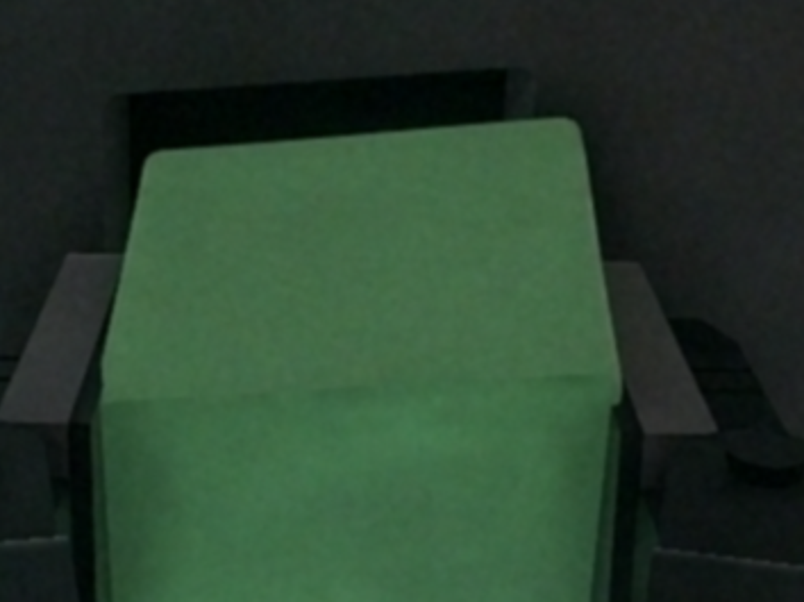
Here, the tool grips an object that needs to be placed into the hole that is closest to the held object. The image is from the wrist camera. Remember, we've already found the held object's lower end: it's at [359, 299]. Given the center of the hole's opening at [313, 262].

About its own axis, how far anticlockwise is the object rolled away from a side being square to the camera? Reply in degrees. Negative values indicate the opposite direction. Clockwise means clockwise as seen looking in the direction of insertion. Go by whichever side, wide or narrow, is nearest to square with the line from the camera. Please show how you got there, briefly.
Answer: Across its leading end, its midline runs from [153, 298] to [566, 300]
Square to the camera, that would run from [153, 301] to [566, 296]
So it's rolled about 1° clockwise
Final answer: -1
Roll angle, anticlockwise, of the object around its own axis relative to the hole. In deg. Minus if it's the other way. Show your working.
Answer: Across its leading end, its midline runs from [153, 298] to [566, 300]
Matched to the hole, that would run from [152, 293] to [566, 304]
So it's rolled about 1° anticlockwise
Final answer: 1
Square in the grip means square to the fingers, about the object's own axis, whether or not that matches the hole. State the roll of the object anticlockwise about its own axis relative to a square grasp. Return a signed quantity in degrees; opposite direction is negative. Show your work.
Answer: Across its leading end, its midline runs from [153, 298] to [566, 300]
Square in the fingers, that would run from [152, 296] to [566, 302]
So it's rolled about 1° anticlockwise
Final answer: 1
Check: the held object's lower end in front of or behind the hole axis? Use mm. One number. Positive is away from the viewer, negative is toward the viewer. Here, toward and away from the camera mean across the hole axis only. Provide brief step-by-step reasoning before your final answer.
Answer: Leading end at [359, 299], hole at [313, 262]
Gap along the axis ≈ 3.1 mm
Pushed straight in, it lands at [358, 284]
Its miss has a component of 22.7 px away from the viewer
Scale that way ≈ 9.77 px/mm
Offset = 22.7 / 9.77 = 2.3 mm
Final answer: 2.3
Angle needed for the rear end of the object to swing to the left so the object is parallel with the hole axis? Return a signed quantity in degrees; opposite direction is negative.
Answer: -1
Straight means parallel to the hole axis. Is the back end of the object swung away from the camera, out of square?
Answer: Yes
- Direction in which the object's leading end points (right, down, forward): [0.02, -0.49, 0.87]
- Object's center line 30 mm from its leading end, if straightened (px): [365, 472]
